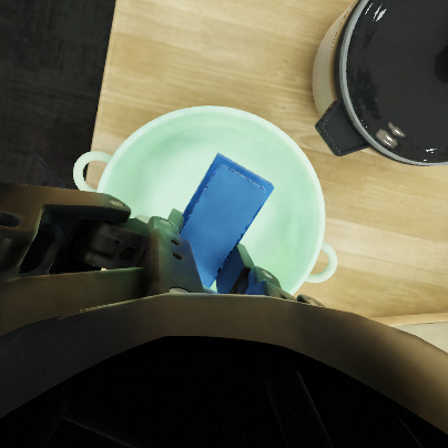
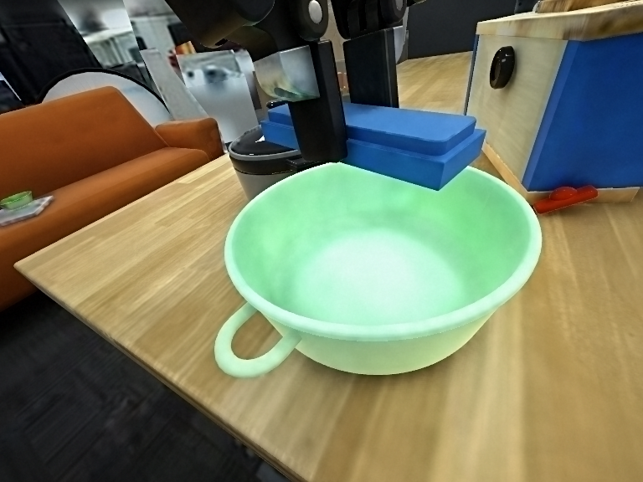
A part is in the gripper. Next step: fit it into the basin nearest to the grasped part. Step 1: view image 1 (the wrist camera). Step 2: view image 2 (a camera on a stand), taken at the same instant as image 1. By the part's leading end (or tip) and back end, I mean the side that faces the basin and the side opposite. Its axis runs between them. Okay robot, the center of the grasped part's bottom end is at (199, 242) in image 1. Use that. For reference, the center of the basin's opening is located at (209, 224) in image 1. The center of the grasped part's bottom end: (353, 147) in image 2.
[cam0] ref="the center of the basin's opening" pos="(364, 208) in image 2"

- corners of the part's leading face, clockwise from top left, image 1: (217, 151), (271, 182), (182, 321), (133, 297)
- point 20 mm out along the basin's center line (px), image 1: (209, 235)
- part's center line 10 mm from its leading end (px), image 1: (197, 251)
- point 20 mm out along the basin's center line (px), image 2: (362, 174)
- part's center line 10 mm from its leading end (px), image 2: (352, 123)
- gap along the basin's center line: 36 mm
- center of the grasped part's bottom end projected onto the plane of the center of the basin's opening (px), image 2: (358, 214)
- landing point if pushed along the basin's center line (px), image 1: (201, 221)
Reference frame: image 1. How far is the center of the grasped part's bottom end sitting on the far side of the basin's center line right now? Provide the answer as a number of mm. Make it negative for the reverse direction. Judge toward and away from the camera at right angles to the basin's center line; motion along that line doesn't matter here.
-2
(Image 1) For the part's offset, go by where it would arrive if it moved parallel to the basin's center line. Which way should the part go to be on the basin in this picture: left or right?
right
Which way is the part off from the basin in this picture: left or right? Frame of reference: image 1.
left
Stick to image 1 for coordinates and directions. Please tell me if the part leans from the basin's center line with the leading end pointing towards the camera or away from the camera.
towards
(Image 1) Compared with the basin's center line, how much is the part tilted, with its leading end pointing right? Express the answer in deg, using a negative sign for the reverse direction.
1.8
